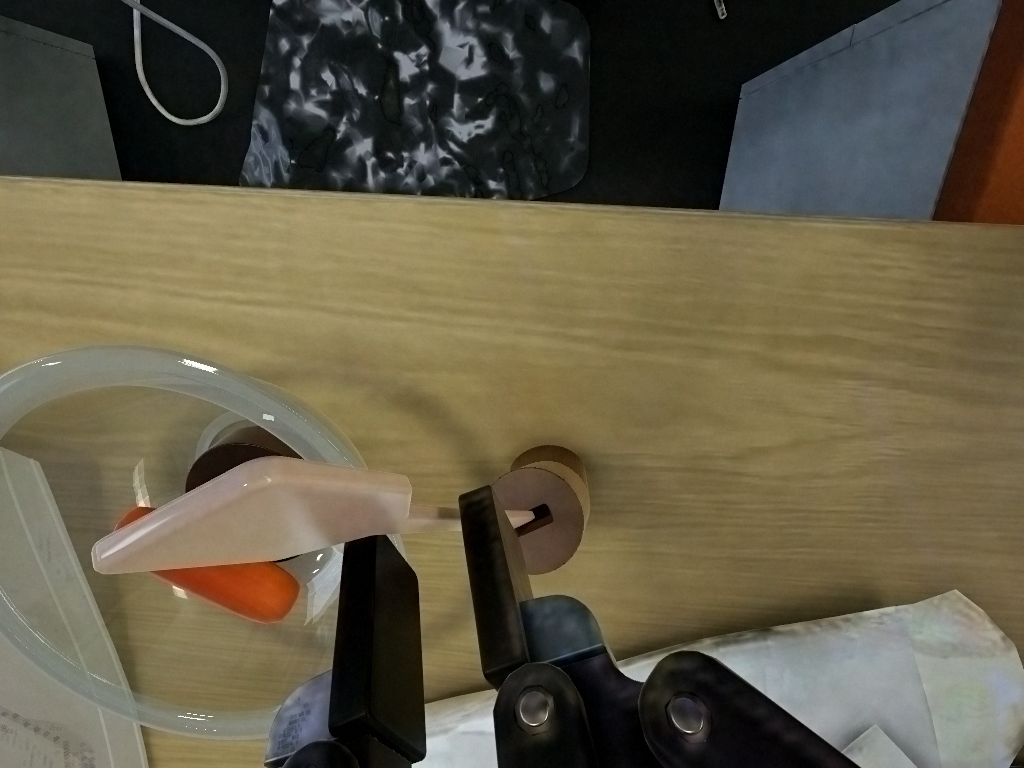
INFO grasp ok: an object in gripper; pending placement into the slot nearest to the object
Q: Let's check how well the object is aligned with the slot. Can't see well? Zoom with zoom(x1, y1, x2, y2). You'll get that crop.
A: zoom(490, 470, 600, 580)
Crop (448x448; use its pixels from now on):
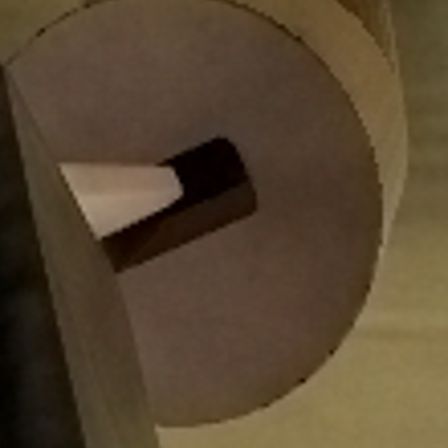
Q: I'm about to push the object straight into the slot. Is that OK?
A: No. Tilt the object's rear end 3 degrees to the right and 9 degrees toward the bottom of the picture, pivoting on its leading end. Shift the object 3.0 mm to the right. Then guide it straight in.
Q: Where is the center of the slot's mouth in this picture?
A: [165, 206]
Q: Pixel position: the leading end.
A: [125, 207]
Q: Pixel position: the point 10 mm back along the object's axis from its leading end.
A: [98, 207]
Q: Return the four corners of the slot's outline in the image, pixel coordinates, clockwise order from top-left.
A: [68, 203], [229, 131], [264, 209], [102, 280]
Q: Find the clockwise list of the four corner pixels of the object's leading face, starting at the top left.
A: [65, 218], [172, 165], [186, 197], [78, 250]
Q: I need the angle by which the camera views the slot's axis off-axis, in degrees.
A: 13
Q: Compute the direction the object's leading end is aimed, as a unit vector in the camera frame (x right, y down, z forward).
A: [0.24, 0.25, 0.94]
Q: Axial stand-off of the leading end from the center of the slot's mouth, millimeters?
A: Unclear from nearly end-on: probably 0 to 18 mm. A side view would settle it.
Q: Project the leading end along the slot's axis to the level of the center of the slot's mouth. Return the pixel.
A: [133, 201]
